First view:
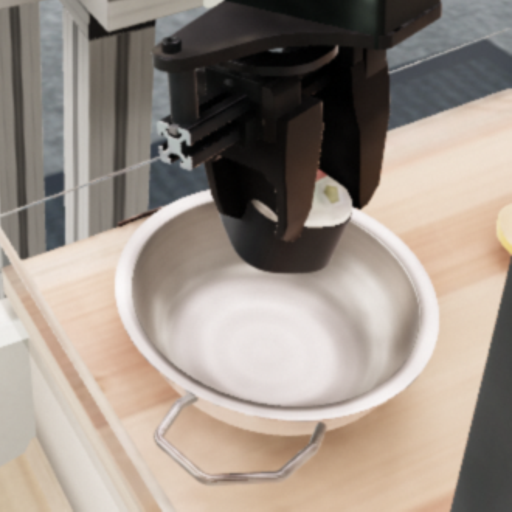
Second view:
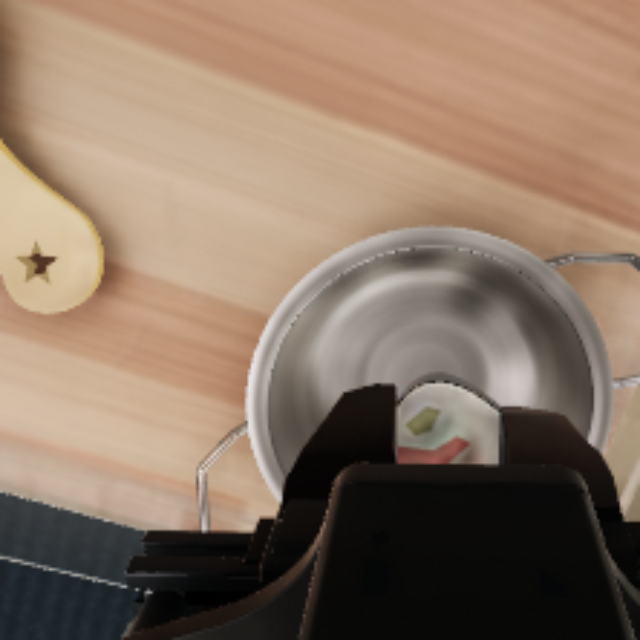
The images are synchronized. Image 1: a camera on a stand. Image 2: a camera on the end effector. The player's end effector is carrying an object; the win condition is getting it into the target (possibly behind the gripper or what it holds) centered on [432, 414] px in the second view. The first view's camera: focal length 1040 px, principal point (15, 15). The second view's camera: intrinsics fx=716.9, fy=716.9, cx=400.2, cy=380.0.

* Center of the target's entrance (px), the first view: (270, 287)
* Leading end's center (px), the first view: (273, 231)
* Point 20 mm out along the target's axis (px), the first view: (274, 238)
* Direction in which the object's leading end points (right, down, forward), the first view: [-0.12, 0.80, 0.59]
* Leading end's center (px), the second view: (441, 448)
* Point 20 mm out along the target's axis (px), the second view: (438, 443)
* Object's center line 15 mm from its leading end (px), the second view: (442, 462)
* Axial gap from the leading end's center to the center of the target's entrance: 23.0 mm
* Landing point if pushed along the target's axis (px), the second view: (433, 415)
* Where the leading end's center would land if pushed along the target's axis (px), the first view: (269, 288)
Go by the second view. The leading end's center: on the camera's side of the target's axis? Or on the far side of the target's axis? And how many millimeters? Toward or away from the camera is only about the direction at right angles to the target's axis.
Far side, 0.3 mm
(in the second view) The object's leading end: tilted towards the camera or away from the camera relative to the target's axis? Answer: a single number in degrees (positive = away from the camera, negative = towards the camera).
12
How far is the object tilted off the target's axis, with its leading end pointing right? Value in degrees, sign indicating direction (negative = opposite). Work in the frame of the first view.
-12
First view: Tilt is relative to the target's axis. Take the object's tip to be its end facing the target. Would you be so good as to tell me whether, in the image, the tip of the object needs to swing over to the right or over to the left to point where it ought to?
It needs to swing 12° over to the right.
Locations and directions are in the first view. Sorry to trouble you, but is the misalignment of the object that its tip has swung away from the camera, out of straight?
Yes
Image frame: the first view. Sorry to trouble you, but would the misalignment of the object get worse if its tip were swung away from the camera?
Yes
